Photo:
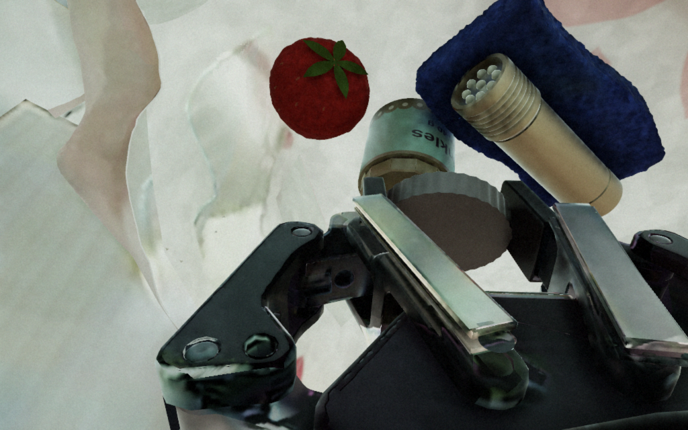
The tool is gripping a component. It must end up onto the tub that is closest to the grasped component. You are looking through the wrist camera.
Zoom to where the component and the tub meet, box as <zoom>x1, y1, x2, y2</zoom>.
<zoom>260, 0, 580, 320</zoom>
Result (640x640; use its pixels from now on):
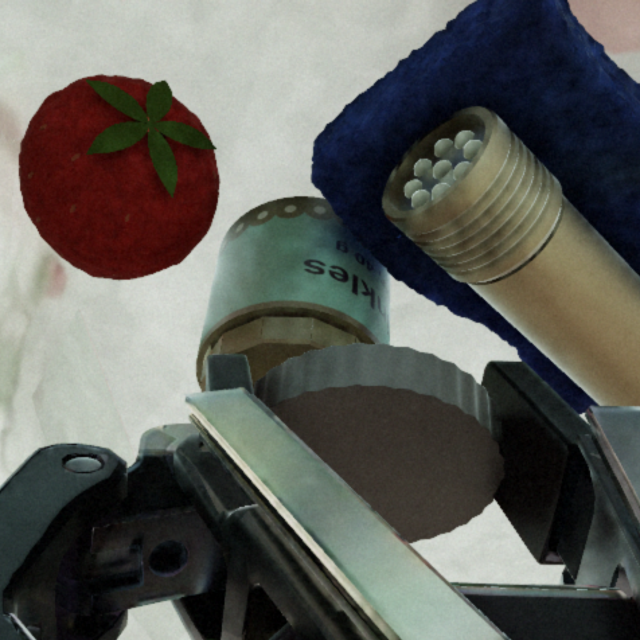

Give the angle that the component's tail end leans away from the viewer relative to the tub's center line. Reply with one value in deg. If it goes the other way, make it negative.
0

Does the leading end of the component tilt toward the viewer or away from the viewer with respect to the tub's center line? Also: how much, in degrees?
0 degrees

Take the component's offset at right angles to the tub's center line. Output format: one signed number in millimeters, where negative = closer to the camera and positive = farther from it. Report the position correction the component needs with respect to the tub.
27

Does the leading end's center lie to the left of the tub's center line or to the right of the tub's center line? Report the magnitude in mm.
right, 17 mm

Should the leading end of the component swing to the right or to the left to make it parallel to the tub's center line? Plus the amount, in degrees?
0 degrees

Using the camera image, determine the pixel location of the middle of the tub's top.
(287, 402)

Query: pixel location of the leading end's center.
(364, 433)

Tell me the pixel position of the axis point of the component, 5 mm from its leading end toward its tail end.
(364, 454)

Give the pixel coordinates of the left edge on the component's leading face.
(237, 424)

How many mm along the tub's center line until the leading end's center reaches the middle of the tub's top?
30 mm

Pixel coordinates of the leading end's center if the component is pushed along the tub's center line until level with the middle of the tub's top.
(369, 324)

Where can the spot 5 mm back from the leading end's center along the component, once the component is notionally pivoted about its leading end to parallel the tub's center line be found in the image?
(363, 454)
